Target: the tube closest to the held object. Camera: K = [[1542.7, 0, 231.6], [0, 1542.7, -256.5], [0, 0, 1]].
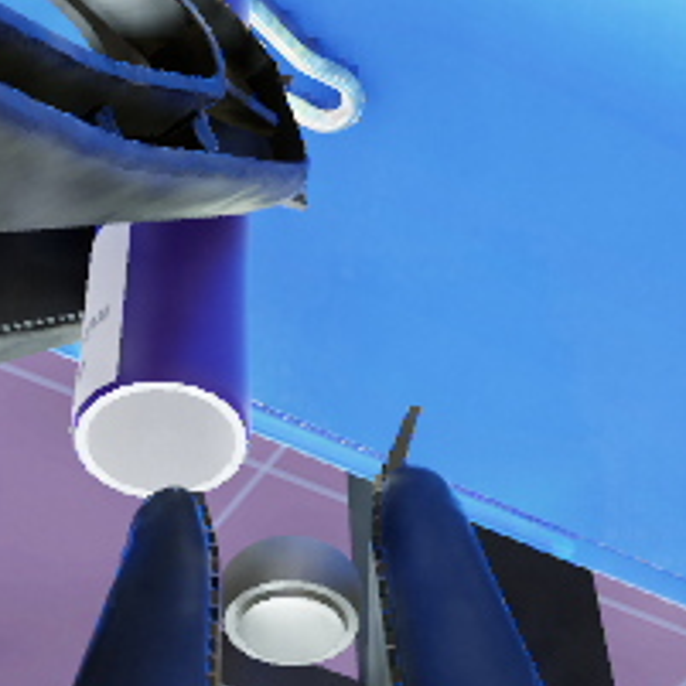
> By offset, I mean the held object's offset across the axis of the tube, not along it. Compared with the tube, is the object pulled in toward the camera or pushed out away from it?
Pulled in

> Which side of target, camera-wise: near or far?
Near.

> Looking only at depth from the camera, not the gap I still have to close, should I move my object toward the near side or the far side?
Toward the far side.

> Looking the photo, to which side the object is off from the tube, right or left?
Right

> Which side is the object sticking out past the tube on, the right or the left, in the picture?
right

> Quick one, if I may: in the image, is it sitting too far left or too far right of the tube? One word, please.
right
